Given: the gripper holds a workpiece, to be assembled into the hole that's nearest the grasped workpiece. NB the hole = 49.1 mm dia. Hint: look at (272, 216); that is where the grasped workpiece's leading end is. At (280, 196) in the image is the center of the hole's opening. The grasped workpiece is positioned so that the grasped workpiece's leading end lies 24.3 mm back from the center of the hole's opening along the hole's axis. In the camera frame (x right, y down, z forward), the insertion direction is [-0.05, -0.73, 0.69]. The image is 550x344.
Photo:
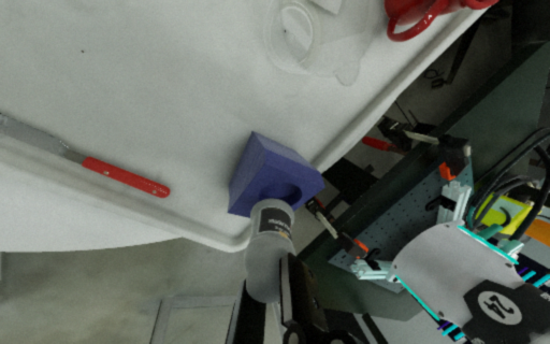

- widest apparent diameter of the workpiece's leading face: 44 px
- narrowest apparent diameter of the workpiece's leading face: 35 px
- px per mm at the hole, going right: 0.9
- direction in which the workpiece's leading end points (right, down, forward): [0.02, -0.41, 0.91]
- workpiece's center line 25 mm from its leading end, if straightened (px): (273, 241)
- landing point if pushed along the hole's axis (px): (271, 196)
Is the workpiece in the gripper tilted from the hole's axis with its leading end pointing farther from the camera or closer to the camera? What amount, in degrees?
22.9 degrees farther
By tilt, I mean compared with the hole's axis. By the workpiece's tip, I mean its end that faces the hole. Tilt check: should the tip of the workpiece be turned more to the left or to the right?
left
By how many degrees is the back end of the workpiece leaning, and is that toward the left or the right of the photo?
3.2°, toward the left.
